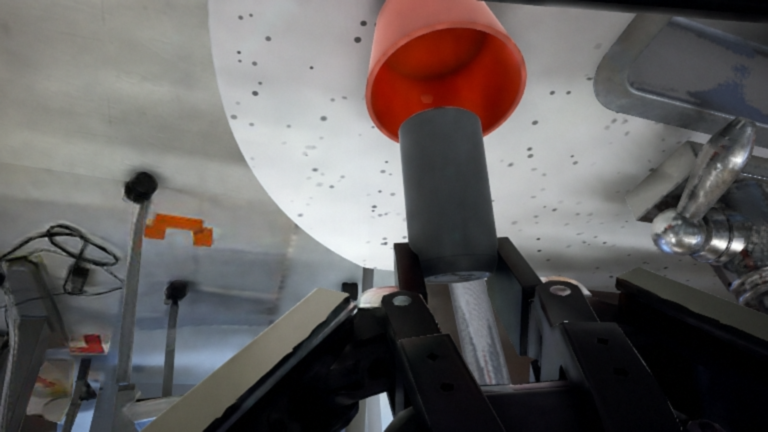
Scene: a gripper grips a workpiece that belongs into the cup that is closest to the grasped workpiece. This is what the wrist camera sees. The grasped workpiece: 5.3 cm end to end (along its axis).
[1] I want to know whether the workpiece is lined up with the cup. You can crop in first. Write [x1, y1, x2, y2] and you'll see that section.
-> [240, 0, 630, 390]
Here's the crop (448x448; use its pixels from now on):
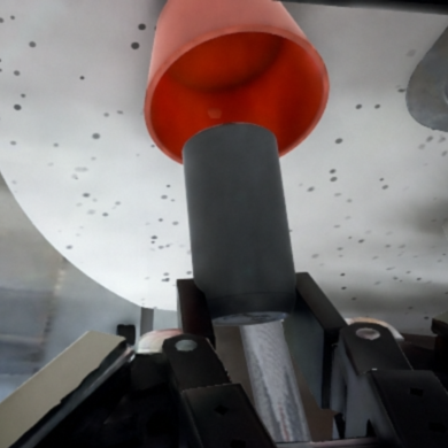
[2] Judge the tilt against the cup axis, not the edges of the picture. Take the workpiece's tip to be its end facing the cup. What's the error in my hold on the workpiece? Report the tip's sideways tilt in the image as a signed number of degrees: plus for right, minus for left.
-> 5°
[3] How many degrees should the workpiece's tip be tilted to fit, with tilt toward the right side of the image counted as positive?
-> -5°
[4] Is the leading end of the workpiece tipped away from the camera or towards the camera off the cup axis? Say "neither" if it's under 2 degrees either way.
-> towards
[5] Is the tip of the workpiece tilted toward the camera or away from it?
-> toward
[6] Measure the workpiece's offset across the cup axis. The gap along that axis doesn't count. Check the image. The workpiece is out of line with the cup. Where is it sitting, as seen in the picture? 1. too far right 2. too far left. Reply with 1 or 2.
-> 2
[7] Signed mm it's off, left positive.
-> 4.5 mm
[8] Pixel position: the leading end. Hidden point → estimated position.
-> (228, 141)
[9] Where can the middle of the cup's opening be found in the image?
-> (236, 109)
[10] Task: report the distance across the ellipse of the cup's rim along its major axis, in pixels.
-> 176 px
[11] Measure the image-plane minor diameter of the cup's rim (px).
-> 132 px
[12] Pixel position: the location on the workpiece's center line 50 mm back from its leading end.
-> (247, 307)
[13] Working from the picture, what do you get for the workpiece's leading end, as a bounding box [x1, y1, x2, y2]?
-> [182, 118, 274, 161]
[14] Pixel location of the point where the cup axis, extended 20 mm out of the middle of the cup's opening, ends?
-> (247, 154)
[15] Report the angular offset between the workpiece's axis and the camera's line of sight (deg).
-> 64 degrees
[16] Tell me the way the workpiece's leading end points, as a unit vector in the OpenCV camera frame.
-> [-0.07, -0.96, 0.28]
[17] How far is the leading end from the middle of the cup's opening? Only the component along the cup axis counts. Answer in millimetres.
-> 13.6 mm
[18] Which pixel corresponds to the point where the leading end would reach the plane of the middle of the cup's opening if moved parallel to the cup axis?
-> (221, 111)
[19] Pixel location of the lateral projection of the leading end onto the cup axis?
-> (243, 139)
